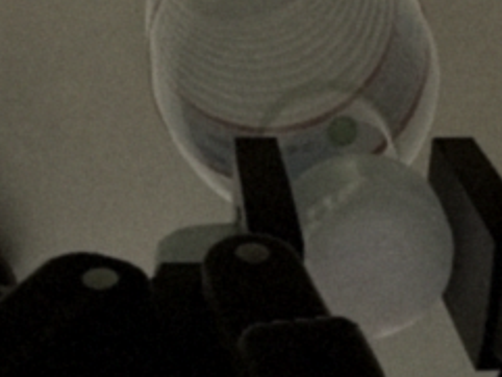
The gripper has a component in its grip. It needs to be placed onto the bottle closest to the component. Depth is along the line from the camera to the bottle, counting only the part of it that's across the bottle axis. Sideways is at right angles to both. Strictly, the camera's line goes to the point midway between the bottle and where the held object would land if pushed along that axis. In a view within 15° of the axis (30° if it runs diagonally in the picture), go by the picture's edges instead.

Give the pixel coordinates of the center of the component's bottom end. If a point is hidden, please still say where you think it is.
(354, 233)

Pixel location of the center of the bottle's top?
(335, 176)

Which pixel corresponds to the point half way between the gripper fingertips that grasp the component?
(348, 188)

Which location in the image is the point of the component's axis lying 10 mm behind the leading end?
(365, 264)

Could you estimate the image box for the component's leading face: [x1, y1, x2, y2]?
[266, 152, 441, 308]

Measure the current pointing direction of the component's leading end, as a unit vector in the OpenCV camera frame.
[-0.02, -0.34, 0.94]

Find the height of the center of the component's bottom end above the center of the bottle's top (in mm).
17.0

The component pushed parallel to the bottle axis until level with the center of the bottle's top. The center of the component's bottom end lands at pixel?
(337, 186)

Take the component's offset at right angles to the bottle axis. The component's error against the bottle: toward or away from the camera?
Away

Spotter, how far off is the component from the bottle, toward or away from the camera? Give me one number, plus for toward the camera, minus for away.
-1.9 mm
